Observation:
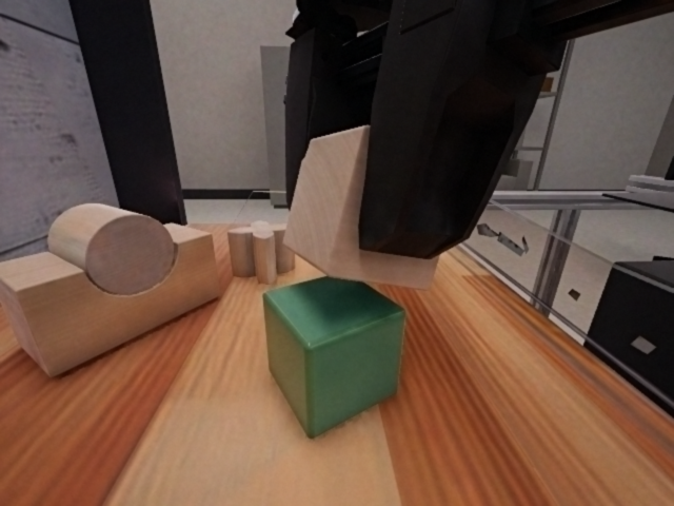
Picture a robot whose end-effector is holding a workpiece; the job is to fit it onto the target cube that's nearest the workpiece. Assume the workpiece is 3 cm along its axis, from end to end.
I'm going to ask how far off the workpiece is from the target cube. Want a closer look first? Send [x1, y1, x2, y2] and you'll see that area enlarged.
[150, 50, 490, 390]
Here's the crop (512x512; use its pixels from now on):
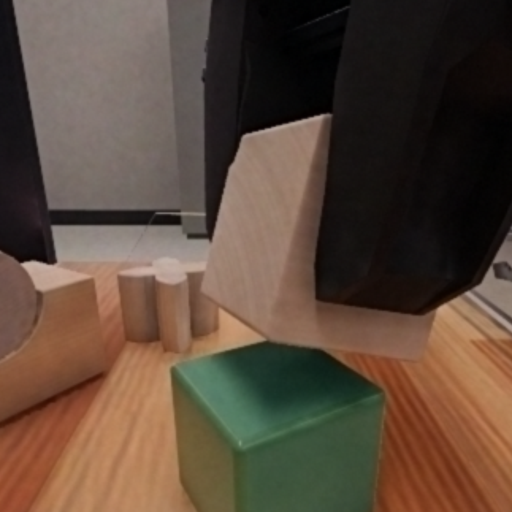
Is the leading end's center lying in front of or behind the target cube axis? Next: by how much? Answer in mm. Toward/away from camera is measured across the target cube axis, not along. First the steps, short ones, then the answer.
Leading end at [302, 327], target cube at [273, 375]
Gap along the axis ≈ 8.8 mm
Pushed straight on, it lands at [300, 372]
Its miss has a component of 4.3 px away from the viewer
Scale that way ≈ 2.78 px/mm
Offset = 4.3 / 2.78 = 1.5 mm
Answer: Behind, 1.5 mm
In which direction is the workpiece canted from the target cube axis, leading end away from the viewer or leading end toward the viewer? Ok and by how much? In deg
Toward, 14°
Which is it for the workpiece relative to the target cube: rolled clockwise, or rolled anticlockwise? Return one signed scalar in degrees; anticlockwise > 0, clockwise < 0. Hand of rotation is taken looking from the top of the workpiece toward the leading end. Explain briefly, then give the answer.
Across its leading end, its midline runs from [225, 314] to [366, 338]
Matched to the target cube, that would run from [229, 317] to [361, 335]
So it's rolled about 6° clockwise
Answer: -6
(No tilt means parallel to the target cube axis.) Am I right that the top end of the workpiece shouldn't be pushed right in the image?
Yes
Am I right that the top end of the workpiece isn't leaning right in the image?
No
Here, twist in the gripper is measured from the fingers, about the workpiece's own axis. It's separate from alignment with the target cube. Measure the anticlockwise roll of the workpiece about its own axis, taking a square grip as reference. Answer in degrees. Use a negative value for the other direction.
-7
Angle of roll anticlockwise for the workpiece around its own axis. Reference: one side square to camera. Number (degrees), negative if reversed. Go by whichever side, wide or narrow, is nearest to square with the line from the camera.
33
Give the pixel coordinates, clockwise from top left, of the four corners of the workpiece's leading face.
[198, 295], [324, 318], [422, 364], [264, 342]
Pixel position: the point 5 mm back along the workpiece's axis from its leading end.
[309, 299]
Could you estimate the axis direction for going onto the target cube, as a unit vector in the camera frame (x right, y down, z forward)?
[-0.01, 0.93, 0.36]
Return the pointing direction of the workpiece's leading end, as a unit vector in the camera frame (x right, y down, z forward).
[-0.25, 0.96, 0.12]
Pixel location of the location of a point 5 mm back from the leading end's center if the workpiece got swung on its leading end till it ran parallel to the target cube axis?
[303, 300]
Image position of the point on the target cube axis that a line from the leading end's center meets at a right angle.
[273, 330]
